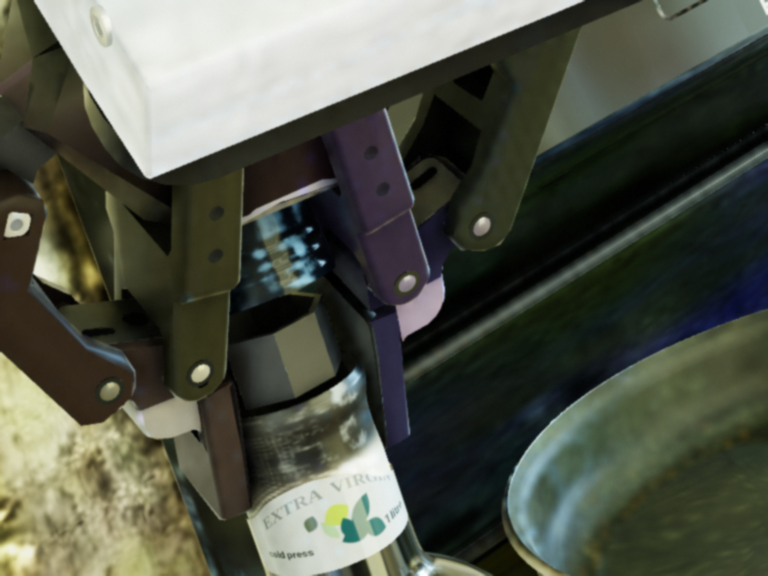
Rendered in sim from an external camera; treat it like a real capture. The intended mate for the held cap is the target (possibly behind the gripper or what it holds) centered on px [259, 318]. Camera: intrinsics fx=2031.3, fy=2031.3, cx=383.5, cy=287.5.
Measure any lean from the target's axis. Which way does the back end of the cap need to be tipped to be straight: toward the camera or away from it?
The back end needs to be tipped toward the camera.
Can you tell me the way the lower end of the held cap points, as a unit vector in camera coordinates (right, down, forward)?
[0.36, 0.93, 0.12]
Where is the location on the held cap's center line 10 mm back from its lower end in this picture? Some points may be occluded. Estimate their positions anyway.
[242, 248]
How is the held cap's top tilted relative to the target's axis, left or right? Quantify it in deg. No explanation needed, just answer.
left, 3°
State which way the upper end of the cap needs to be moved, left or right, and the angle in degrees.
Right, 3 degrees
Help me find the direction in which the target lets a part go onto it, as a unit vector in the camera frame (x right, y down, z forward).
[0.30, 0.91, 0.29]
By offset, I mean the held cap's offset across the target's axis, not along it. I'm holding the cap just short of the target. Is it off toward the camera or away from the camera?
It's off toward the camera.
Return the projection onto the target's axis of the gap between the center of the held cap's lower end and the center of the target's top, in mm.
5.3 mm
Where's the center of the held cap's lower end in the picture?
[261, 294]
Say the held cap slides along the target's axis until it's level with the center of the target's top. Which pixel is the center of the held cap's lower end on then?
[269, 318]
